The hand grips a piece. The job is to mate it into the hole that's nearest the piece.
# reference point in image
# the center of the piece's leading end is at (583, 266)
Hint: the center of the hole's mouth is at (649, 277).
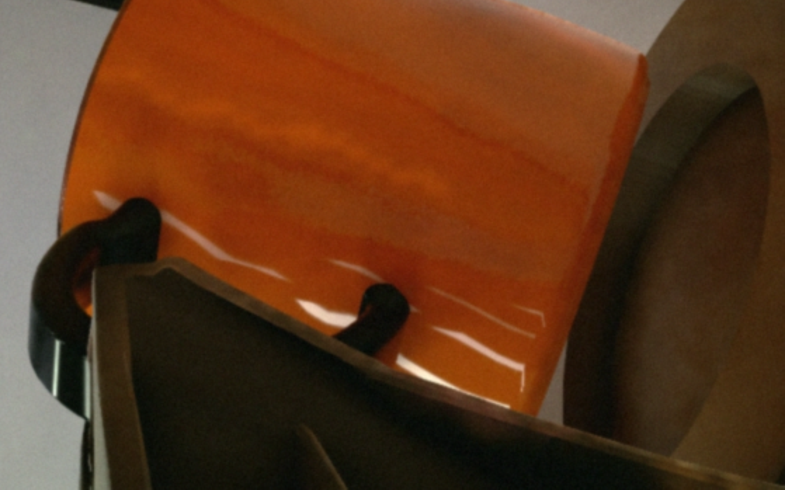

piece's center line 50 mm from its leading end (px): (339, 182)
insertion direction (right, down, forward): [0.96, 0.29, 0.05]
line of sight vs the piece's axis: 88 degrees
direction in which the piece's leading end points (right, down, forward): [0.92, 0.32, -0.20]
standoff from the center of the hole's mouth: 14.4 mm
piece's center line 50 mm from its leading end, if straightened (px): (331, 190)

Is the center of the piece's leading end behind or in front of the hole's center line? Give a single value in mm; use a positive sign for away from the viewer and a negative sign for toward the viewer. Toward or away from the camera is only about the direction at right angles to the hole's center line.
-4.7

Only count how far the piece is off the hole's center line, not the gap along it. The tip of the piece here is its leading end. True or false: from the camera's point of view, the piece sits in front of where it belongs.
True

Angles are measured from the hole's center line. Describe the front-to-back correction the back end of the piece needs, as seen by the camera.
Leaning toward the camera

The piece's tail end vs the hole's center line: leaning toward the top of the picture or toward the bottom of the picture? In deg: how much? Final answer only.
up, 2 degrees

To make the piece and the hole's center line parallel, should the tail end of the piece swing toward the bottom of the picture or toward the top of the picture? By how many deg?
down, 2 degrees
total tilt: 15 degrees
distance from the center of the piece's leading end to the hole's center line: 5.0 mm
